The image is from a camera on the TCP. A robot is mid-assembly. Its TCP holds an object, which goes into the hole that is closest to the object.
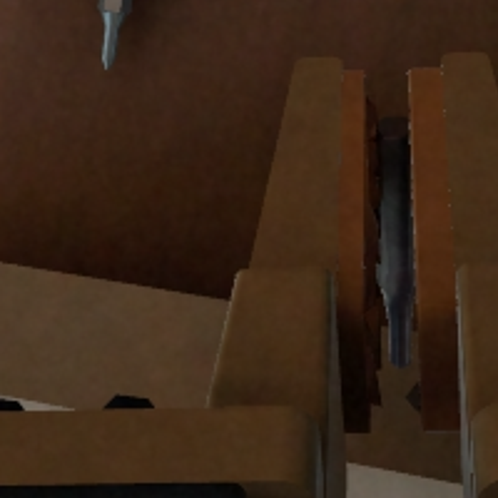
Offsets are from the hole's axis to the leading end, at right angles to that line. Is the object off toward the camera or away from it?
toward
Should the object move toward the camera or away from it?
away
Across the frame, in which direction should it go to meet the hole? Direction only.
right
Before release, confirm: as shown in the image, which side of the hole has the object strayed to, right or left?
Left
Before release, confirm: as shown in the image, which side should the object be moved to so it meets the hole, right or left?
Right
